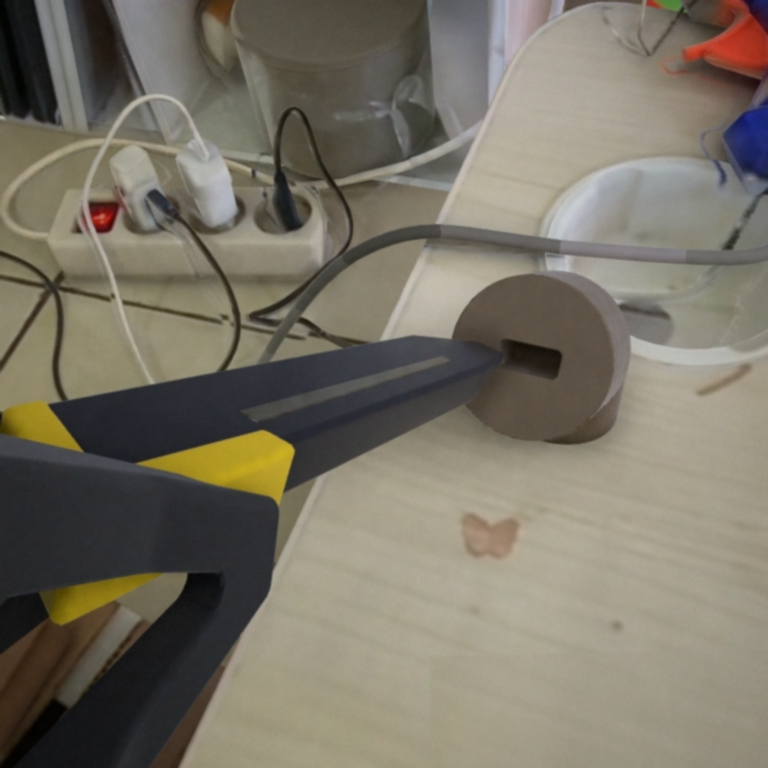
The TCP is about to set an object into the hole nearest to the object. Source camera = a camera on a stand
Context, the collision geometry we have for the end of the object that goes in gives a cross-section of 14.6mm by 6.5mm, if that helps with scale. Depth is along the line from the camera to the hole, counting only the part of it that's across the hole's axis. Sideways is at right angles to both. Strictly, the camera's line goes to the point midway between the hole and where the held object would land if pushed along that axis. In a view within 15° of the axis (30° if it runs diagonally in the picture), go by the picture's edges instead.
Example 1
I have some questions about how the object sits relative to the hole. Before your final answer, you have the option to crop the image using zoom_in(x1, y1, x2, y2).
zoom_in(390, 200, 650, 460)
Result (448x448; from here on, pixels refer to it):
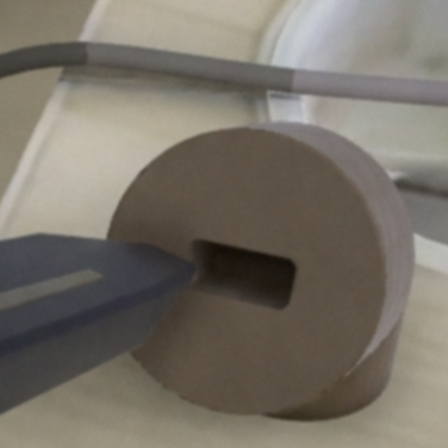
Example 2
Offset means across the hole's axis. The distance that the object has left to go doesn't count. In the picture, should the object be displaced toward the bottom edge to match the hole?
Yes
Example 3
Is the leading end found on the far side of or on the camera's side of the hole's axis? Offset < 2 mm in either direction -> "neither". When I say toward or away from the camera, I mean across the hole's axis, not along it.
Far side
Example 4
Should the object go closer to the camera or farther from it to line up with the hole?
Closer
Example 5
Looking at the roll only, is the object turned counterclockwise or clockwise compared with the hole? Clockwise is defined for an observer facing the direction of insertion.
Clockwise
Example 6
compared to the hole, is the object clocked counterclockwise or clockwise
clockwise
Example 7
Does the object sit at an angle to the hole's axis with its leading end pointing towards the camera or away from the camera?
Towards
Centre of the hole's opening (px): (238, 274)
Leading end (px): (170, 262)
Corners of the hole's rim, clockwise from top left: (190, 236), (298, 260), (287, 312), (181, 287)
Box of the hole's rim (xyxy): [181, 236, 298, 312]
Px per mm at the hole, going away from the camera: 7.1
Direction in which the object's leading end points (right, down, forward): [0.49, -0.16, 0.86]
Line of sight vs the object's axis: 24°
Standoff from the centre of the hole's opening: 2.1 mm
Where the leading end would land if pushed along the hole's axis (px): (174, 260)
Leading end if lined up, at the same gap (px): (234, 276)
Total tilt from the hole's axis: 6°
